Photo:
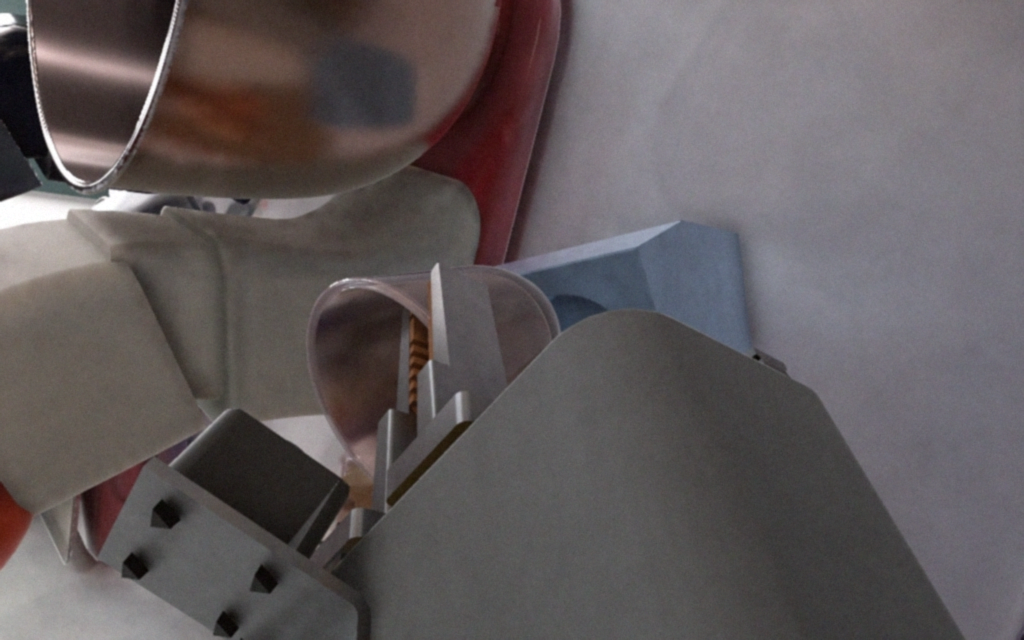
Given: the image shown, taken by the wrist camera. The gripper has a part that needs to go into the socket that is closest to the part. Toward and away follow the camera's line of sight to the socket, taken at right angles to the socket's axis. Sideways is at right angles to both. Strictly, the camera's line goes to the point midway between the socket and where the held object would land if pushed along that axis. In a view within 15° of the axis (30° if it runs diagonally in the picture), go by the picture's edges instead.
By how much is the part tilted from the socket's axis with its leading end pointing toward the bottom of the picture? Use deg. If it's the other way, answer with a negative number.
0.5

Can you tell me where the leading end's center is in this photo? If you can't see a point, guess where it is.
[515, 324]

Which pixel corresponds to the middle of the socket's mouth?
[577, 362]

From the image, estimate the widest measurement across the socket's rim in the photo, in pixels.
145 px

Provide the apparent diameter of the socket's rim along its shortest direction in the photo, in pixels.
110 px

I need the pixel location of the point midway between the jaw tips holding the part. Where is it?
[444, 298]

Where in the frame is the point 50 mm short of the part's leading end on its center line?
[416, 382]

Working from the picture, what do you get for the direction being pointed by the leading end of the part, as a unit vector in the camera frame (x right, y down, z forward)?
[0.60, -0.34, 0.73]

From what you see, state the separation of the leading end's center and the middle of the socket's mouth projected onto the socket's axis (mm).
22 mm

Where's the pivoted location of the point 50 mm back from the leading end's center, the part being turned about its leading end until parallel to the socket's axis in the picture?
[417, 383]

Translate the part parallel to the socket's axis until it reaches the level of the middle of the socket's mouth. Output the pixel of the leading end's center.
[549, 304]
